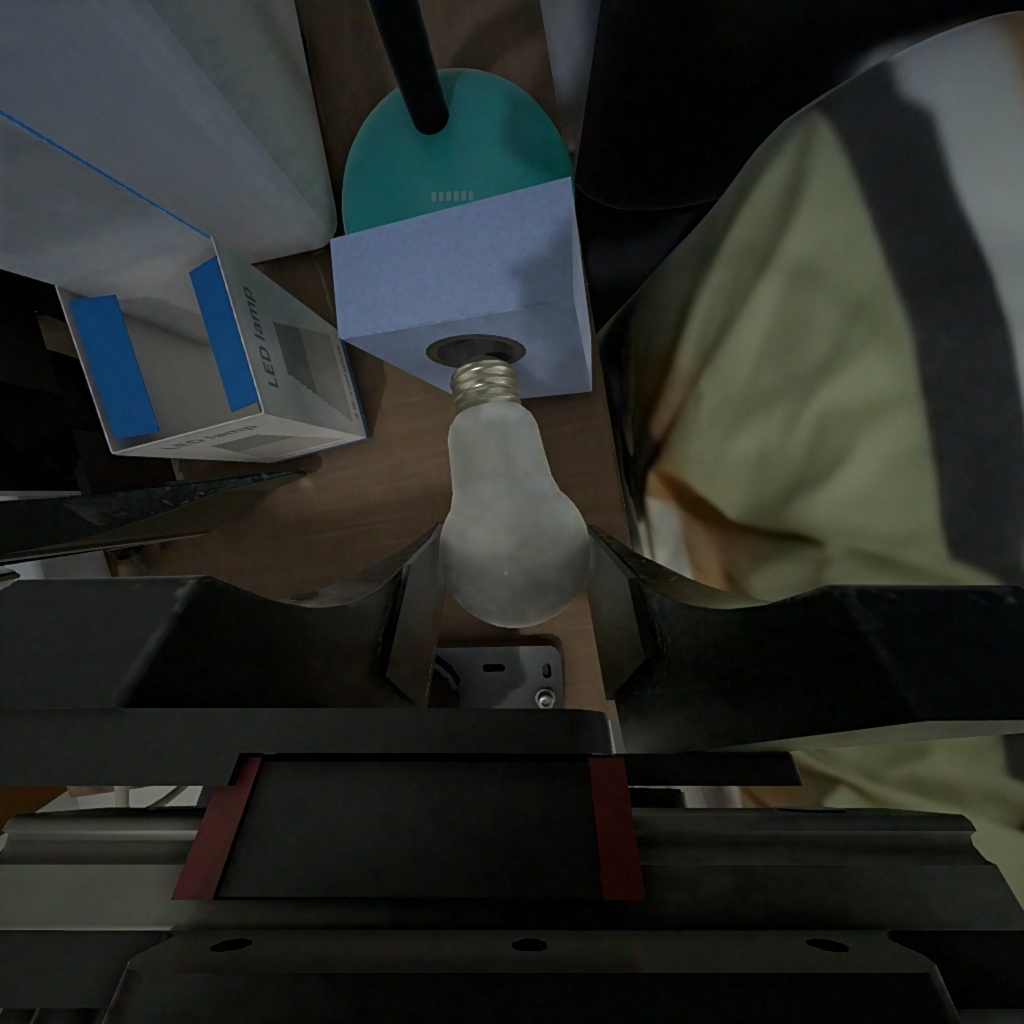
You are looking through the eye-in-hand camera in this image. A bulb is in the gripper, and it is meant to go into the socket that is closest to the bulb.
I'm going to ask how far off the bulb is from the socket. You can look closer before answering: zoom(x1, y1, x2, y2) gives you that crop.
zoom(270, 280, 650, 660)
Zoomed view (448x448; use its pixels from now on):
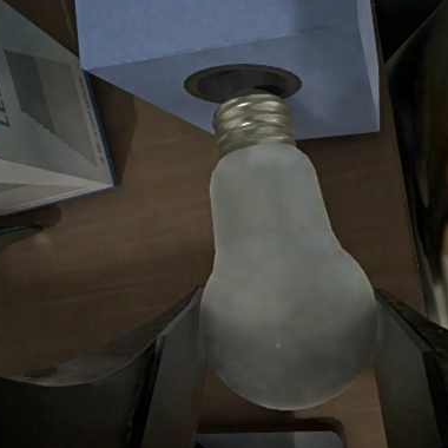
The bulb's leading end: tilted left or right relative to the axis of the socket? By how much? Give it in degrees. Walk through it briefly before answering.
Leading end at (246, 94)
50 mm back along its center line: (274, 242)
If it were straight, that would be at (253, 245)
The difference has a component of 19.9 px right
At about 2.98 px/mm, that's 19.9 / 2.98 = 6.7 mm
Its back end leans asin(6.7 / 50) = 8° that way, so its leading end points left
Answer: 8° left
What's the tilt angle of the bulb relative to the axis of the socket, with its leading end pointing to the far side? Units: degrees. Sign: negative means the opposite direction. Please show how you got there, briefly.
If it were straight, the bulb would be seen about 72° from end-on
It's seen about 65° from end-on
Its back end leans 72 - 65 = 7° to the near side, so its leading end points to the far side
Answer: 7
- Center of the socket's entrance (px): (243, 87)
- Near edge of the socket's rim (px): (242, 68)
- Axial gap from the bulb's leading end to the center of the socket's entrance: 1.8 mm
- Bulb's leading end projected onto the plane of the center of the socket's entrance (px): (246, 88)
